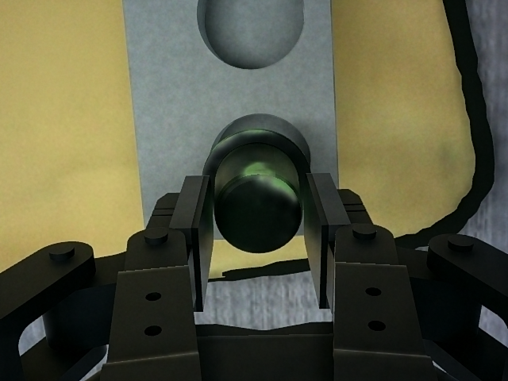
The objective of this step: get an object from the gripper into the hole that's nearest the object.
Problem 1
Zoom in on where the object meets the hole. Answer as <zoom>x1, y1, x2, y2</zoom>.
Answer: <zoom>180, 90, 370, 280</zoom>
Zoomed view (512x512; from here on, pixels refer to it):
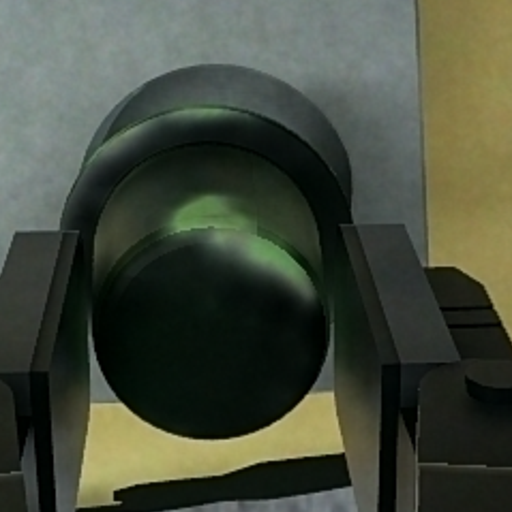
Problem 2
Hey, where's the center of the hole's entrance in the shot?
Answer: [215, 204]
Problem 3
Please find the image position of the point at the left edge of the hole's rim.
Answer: [76, 203]
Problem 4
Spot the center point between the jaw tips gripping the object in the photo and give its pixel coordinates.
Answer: [211, 336]
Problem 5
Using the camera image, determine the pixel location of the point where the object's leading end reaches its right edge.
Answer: [354, 245]
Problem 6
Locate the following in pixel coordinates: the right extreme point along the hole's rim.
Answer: [356, 206]
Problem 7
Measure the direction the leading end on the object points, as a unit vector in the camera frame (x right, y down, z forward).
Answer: [-0.01, -0.32, 0.95]
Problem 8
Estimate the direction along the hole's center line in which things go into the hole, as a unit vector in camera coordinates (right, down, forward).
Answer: [0.07, -0.16, 0.98]
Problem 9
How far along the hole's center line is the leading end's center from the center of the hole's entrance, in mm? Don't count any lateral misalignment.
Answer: Hard to tell when looking along the axis: roughly 6 to 27 mm. A look from the side would help.
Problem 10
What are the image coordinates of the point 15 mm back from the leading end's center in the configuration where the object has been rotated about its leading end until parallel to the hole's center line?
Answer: [197, 268]
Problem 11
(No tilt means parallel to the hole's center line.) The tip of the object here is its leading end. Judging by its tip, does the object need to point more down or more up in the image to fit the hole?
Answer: down
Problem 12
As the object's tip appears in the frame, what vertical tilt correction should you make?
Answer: Tip tilted down
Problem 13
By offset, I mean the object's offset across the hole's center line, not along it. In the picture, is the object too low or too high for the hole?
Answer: It's too low in the picture.
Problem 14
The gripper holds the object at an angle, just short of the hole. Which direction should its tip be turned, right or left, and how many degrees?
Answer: Right, 5 degrees
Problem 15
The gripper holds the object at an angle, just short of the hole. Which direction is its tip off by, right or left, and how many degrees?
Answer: Left, 5 degrees
